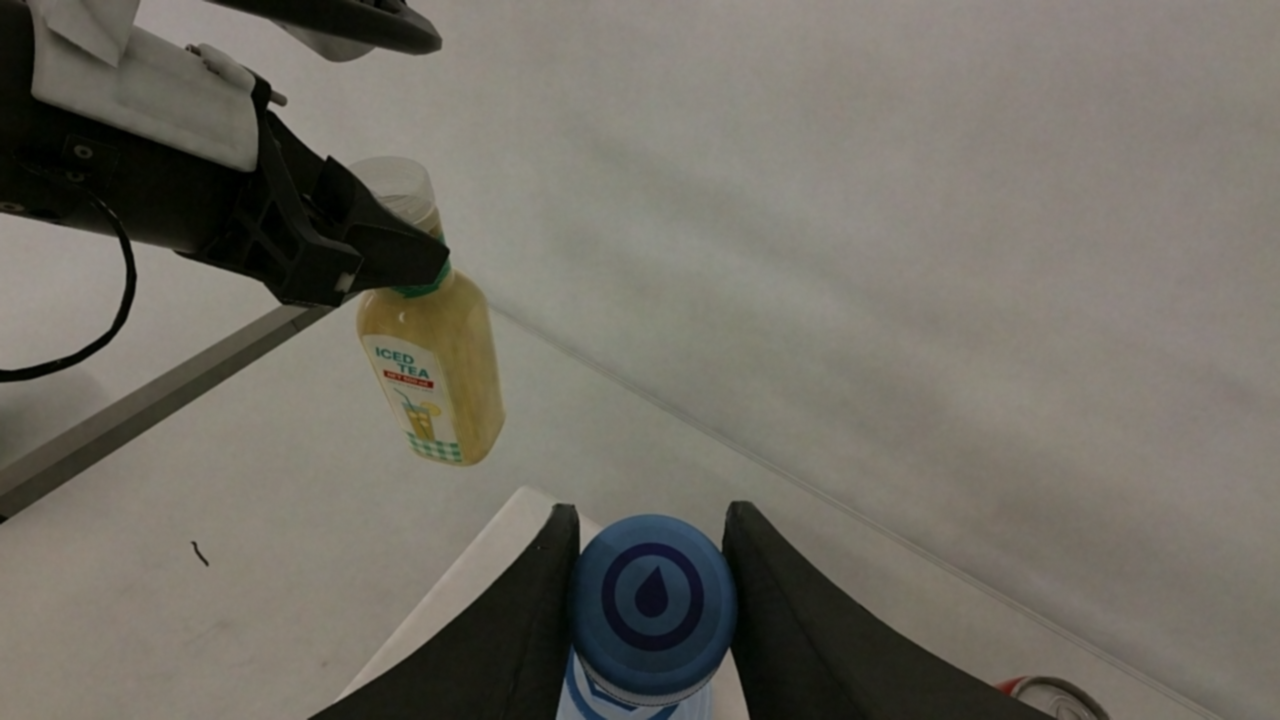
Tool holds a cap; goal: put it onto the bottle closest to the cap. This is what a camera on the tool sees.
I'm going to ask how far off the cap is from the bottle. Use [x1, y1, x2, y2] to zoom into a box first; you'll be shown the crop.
[480, 410, 790, 720]
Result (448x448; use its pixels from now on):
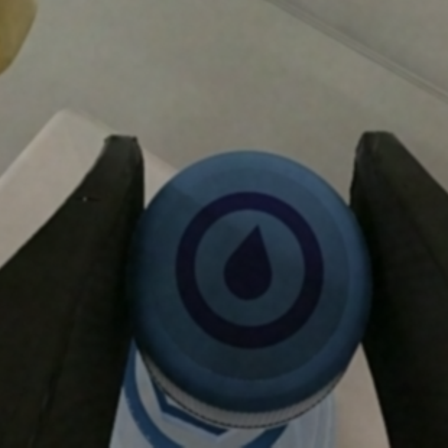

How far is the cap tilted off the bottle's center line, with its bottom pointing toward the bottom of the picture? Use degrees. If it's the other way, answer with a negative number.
-1

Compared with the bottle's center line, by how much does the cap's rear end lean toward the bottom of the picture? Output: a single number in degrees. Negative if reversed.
1
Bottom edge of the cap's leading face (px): (247, 431)
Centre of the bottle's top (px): (215, 346)

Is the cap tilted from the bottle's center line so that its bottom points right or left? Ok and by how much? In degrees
Right, 2°

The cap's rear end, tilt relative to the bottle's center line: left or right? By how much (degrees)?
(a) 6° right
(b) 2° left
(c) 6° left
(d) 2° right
b
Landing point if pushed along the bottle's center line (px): (232, 346)
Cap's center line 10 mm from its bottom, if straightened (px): (250, 271)
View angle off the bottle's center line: 11°
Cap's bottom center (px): (245, 293)
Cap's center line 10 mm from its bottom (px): (248, 273)
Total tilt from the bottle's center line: 2°
